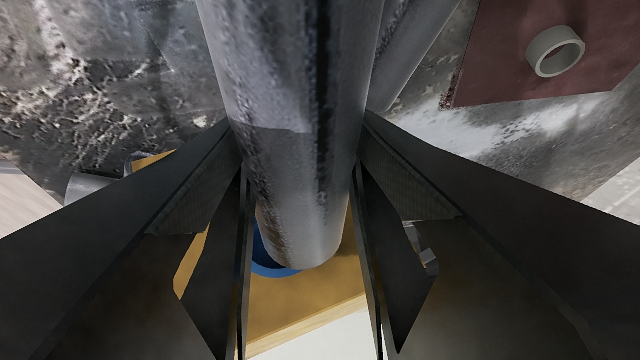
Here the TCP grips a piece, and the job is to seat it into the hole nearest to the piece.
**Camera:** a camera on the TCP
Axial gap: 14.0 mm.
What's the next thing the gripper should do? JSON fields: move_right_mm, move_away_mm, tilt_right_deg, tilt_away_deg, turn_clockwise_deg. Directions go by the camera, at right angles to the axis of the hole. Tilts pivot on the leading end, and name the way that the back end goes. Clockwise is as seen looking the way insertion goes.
{"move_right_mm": -9.6, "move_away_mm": 8.3, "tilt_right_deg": -1, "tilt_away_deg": 0, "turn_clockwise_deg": 0}
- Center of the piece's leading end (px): (302, 231)
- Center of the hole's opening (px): (278, 231)
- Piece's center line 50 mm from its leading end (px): (298, 152)
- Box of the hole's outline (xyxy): [240, 199, 316, 268]
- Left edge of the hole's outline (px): (240, 237)
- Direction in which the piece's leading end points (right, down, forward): [-0.02, 0.56, 0.83]
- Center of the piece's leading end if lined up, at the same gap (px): (275, 216)
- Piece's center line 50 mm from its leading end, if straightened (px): (296, 153)
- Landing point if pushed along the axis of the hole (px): (303, 245)
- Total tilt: 0.9°
